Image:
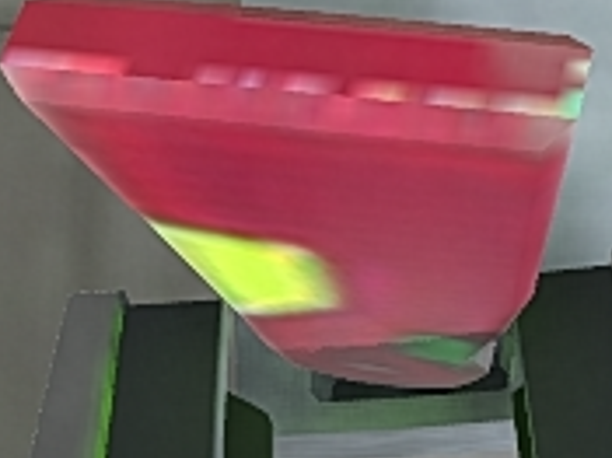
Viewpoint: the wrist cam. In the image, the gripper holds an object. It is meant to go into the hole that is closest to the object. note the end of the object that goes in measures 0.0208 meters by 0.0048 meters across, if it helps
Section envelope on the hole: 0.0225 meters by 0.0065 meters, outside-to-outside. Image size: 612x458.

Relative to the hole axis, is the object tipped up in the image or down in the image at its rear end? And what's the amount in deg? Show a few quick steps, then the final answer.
Leading end at (391, 364)
50 mm back along its center line: (333, 221)
If it were straight, that would be at (334, 176)
The difference has a component of 44.9 px down in the image
At about 15.97 px/mm, that's 44.9 / 15.97 = 2.8 mm
Its rear end leans asin(2.8 / 50) = 3° that way, so its leading end points up in the image
Final answer: 3° down

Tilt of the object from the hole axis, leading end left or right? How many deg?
0°

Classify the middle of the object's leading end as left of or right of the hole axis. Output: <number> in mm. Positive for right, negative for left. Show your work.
Leading end at (391, 364), hole at (412, 367)
Gap along the axis ≈ 3.4 mm
Pushed straight in, it lands at (393, 371)
Its miss has a component of 19.3 px left
Scale that way ≈ 9.31 px/mm
Offset = 19.3 / 9.31 = 2.1 mm
Final answer: -2.1

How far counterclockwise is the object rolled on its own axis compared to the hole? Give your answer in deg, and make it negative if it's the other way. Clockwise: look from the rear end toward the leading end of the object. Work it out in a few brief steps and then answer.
Across its leading end, its midline runs from (345, 360) to (437, 369)
Matched to the hole, that would run from (345, 367) to (437, 361)
So it's rolled about 10° clockwise
Final answer: -10
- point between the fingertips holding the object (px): (380, 373)
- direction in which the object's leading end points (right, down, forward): [-0.02, 0.39, 0.92]
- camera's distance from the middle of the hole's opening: 11.1 cm
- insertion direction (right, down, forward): [-0.02, 0.44, 0.90]
